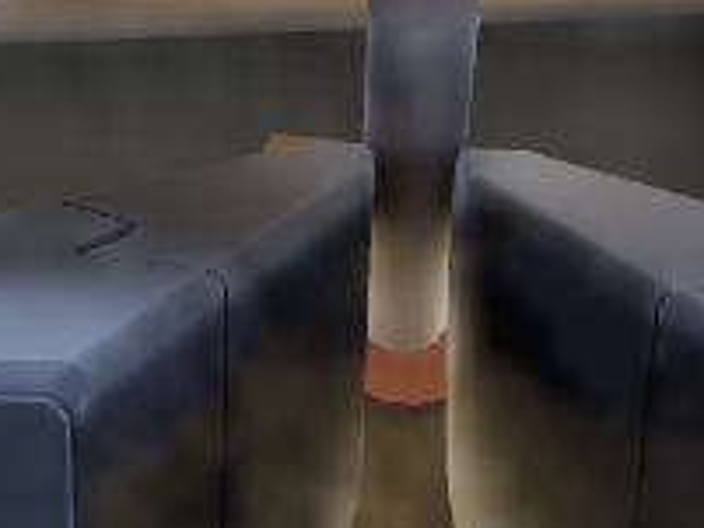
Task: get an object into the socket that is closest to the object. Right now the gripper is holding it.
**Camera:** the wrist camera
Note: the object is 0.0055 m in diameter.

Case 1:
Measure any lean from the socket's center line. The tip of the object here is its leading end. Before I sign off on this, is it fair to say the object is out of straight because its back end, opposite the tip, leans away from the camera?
No
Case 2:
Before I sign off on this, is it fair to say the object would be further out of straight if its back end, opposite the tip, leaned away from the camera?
No
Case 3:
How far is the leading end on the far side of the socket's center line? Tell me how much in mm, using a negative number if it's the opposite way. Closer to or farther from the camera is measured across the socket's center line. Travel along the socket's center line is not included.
-0.6
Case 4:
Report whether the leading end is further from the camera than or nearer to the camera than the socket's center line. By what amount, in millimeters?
Nearer, 0.6 mm
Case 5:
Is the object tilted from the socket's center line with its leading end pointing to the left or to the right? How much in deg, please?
Right, 0.6°
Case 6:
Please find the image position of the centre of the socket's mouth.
(408, 326)
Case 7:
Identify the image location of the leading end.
(402, 316)
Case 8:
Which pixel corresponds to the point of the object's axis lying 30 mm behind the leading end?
(422, 26)
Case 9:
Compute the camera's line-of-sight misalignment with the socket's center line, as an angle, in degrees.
31.4°
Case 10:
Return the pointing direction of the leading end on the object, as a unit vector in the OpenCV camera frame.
[0.02, 0.52, 0.85]
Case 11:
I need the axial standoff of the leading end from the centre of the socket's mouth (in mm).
2.1 mm
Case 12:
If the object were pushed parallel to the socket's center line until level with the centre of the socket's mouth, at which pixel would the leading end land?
(401, 334)
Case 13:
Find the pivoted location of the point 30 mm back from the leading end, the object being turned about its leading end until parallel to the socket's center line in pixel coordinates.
(431, 5)
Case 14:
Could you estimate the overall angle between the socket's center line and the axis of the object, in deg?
2.7°
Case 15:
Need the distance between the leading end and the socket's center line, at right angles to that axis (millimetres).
0.7 mm
